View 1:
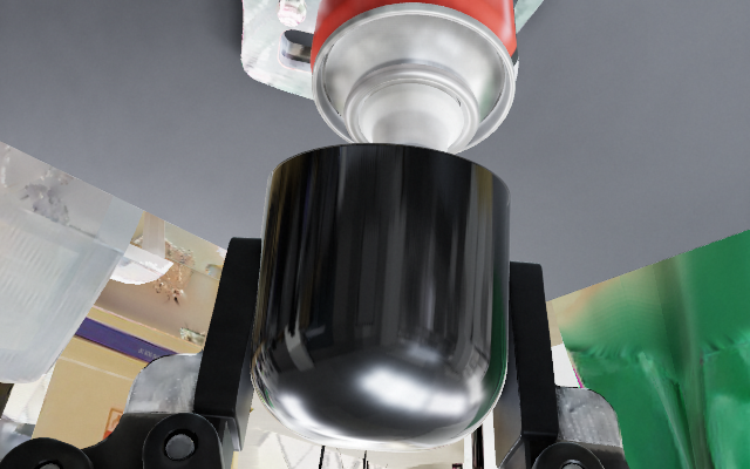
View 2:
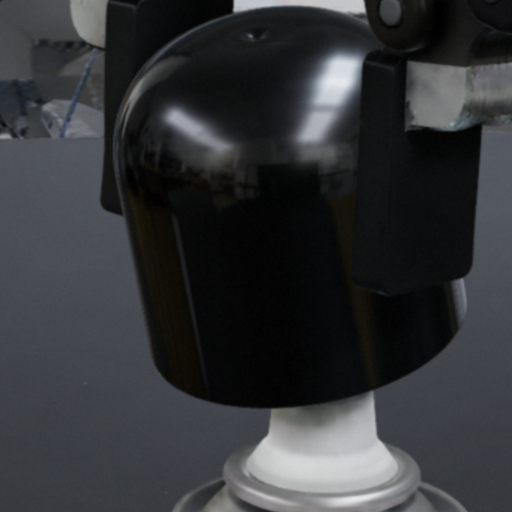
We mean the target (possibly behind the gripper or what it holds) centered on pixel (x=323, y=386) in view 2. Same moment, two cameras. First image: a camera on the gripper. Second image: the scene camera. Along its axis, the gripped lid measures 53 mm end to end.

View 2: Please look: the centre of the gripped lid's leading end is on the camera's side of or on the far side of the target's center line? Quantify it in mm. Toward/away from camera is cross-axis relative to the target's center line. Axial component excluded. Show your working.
View 2: leading end at [307, 325], target at [323, 386]
View 1: leading end at [388, 197], target at [408, 166]
Let g be the gap along the axis, d the offset away from view 2's camera, and s the offset to the right in view 2
s ≈ -2.8 mm
In view 2 it looks 10.1 mm out along the axis: 0.95 g + 0.33 d = 10.1
In view 1 it looks 6.8 mm out along the axis: 0.77 g - 0.5 d - 0.39 s = 6.8
Solving: g = 9.5 mm, d = 3.2 mm
=> Far side, 3.2 mm

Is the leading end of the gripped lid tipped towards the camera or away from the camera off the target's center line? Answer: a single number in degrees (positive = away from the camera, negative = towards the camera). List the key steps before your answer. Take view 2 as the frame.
If it were straight, the gripped lid would be seen about 72° from end-on
It's seen about 61° from end-on
Its tail end leans 72 - 61 = 11° towards the camera, so its leading end points away from the camera
=> +11

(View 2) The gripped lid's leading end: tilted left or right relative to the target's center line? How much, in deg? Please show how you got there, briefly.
Leading end at [307, 325]
50 mm back along its center line: [257, 50]
If it were straight, that would be at [313, 27]
The difference has a component of 54.3 px left
At about 6.3 px/mm, that's 54.3 / 6.3 = 8.6 mm
Its tail end leans asin(8.6 / 50) = 10° that way, so its leading end points right
=> Right, 10 deg

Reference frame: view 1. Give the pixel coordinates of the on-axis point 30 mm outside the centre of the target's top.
[403, 281]

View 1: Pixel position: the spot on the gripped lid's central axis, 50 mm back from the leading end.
[371, 435]

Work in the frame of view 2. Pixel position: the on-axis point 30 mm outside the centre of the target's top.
[327, 211]

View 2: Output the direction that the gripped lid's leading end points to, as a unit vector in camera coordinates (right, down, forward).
[0.17, 0.88, 0.44]

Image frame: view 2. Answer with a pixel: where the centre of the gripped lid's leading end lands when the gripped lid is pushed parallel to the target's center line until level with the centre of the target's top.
[306, 379]

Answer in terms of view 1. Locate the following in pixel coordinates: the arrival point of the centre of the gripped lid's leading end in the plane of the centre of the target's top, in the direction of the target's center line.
[390, 163]
